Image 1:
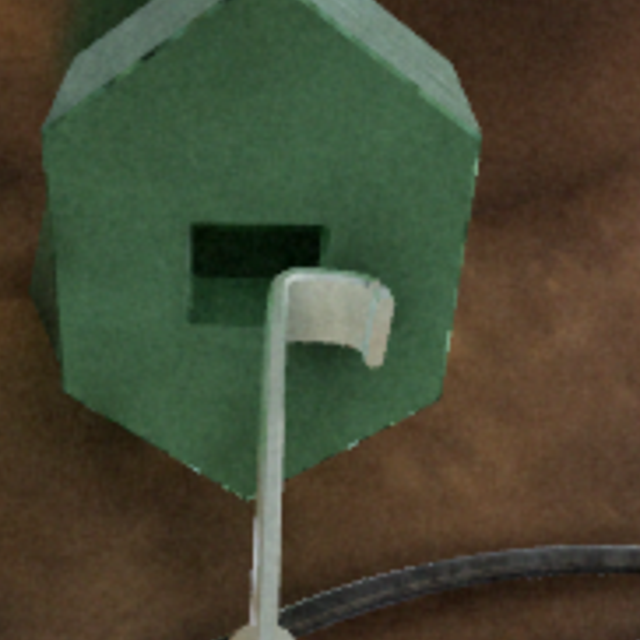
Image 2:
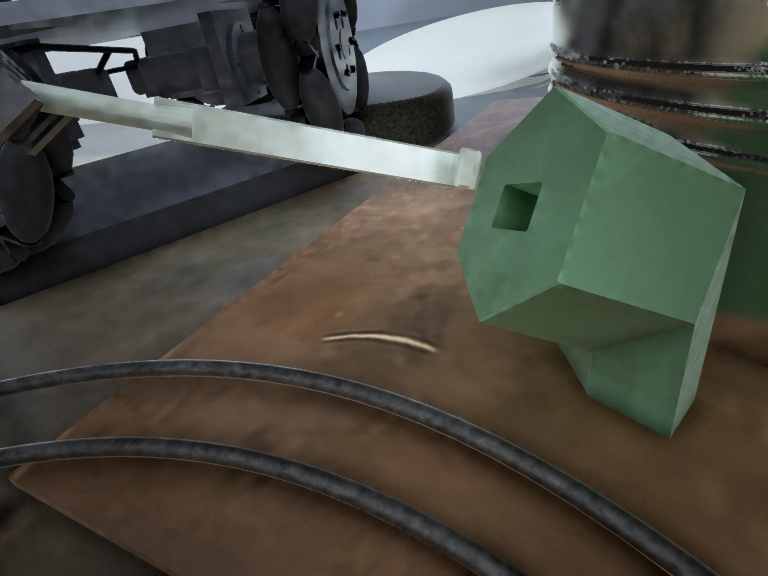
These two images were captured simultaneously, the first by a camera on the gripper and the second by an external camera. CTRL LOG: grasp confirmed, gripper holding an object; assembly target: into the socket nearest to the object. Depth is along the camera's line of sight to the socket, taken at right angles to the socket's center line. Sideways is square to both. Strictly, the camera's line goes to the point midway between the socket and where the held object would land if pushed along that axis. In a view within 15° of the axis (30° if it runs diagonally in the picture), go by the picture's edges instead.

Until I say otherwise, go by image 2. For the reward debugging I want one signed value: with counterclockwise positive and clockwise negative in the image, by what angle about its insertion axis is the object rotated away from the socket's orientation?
-3°
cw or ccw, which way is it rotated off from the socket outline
cw
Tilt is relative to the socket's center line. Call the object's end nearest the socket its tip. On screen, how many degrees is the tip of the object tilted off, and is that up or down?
9°, up
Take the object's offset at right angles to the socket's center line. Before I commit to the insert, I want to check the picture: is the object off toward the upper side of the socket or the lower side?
It's off toward the upper side in the picture.
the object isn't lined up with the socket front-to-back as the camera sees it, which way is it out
forward, toward the camera
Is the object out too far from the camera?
No
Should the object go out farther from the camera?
Yes
